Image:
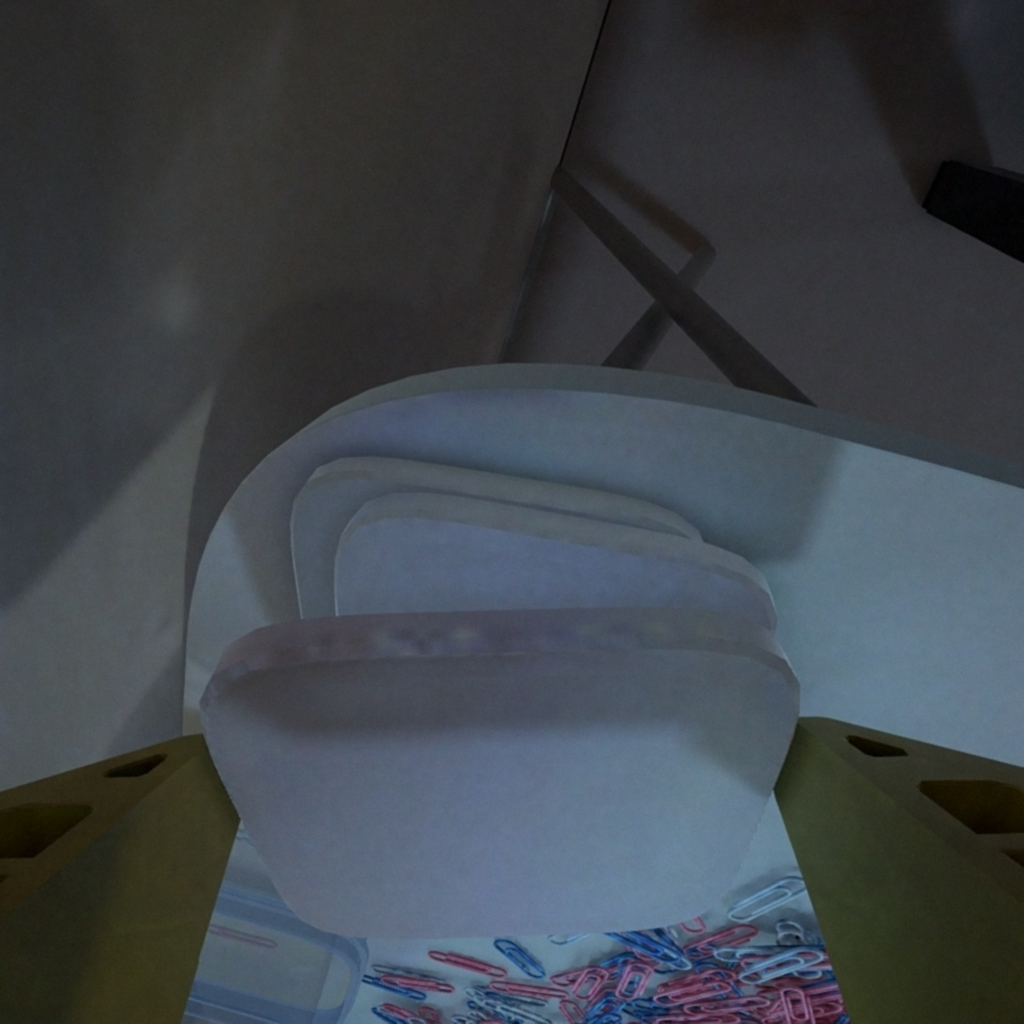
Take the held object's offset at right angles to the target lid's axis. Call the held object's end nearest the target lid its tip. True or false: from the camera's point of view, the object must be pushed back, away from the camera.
True
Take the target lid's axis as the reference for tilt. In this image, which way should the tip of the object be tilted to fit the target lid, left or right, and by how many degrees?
Right, 10 degrees
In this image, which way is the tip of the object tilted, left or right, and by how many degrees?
Left, 10 degrees
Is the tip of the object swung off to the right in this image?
No.
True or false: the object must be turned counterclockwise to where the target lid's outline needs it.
False
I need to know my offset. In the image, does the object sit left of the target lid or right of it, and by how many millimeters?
Left of it, 1.7 mm
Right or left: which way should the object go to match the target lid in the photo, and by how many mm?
Right, 1.7 mm
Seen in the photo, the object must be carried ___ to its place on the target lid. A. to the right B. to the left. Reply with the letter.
A
